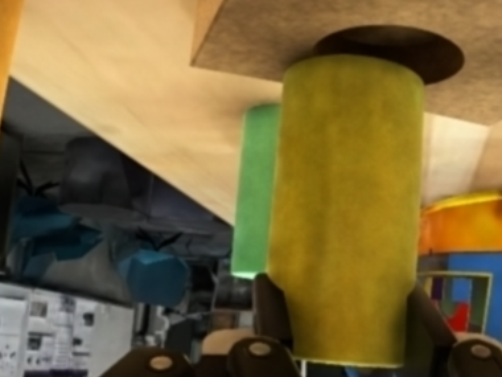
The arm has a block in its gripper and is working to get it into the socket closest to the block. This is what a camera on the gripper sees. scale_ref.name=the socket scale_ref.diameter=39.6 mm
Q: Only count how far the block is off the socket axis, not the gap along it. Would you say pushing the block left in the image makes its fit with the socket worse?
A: Yes

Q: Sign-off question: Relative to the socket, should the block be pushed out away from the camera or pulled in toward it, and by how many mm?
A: In toward the camera, 9.8 mm

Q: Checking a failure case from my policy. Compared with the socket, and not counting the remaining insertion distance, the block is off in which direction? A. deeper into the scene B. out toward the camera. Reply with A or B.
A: A
